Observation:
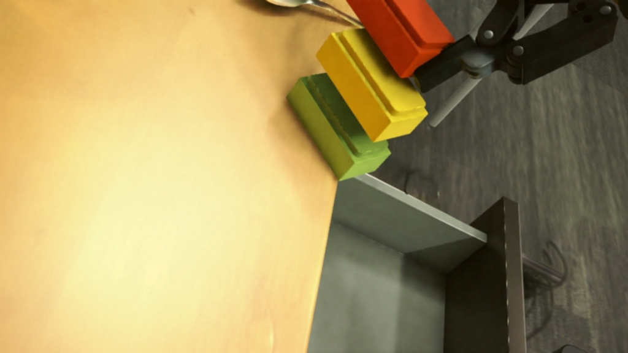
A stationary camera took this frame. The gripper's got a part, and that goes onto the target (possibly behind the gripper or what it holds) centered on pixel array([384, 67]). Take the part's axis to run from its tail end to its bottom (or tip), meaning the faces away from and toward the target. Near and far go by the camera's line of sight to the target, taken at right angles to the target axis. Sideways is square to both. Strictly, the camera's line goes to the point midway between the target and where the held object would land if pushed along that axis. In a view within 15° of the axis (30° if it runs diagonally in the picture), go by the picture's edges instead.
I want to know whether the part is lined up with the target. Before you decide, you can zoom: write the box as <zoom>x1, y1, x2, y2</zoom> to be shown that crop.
<zoom>280, 0, 450, 170</zoom>
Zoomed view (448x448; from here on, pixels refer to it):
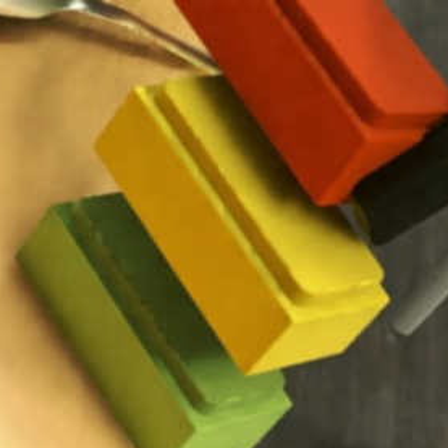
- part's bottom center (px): (291, 96)
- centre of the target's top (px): (274, 178)
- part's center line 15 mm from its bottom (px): (327, 44)
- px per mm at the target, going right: 4.8
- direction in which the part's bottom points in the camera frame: [-0.45, 0.61, 0.66]
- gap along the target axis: 5.9 mm
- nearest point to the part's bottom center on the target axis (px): (289, 159)
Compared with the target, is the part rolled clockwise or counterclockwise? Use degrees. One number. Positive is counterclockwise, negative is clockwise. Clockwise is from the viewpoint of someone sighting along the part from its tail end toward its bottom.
-5
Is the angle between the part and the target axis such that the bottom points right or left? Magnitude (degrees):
right, 3 deg
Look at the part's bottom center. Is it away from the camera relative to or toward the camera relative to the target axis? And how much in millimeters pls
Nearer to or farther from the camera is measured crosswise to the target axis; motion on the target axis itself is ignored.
away, 19.8 mm
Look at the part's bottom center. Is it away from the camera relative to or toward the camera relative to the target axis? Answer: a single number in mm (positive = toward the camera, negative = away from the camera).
-19.8
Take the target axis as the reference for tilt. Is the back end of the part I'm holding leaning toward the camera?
No.
